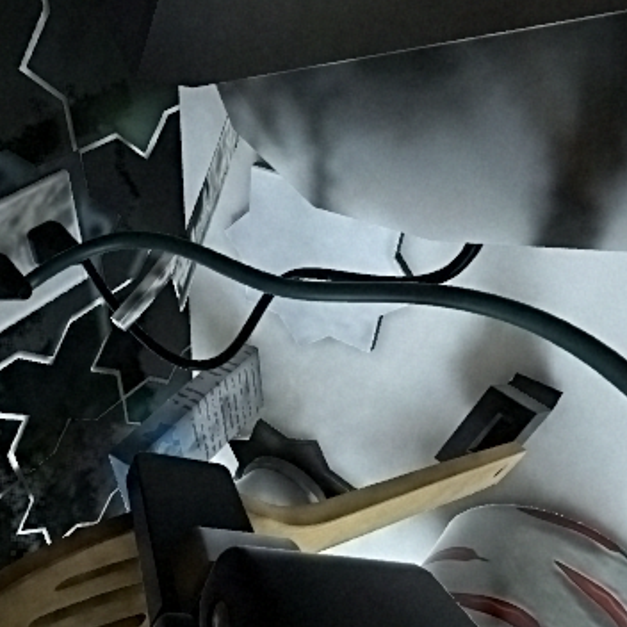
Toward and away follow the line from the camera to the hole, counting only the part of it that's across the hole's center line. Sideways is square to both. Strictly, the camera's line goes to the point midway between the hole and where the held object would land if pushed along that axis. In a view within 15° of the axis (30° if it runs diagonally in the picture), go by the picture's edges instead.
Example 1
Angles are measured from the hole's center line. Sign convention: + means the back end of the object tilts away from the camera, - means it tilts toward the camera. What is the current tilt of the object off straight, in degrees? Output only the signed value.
+3

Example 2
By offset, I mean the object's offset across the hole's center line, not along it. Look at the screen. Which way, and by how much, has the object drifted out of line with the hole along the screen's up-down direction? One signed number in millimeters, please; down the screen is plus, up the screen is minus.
+16 mm

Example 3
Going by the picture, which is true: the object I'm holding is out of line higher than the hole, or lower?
lower

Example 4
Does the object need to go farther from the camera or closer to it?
Farther from the camera, by 4 mm.

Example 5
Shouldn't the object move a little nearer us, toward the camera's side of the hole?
No
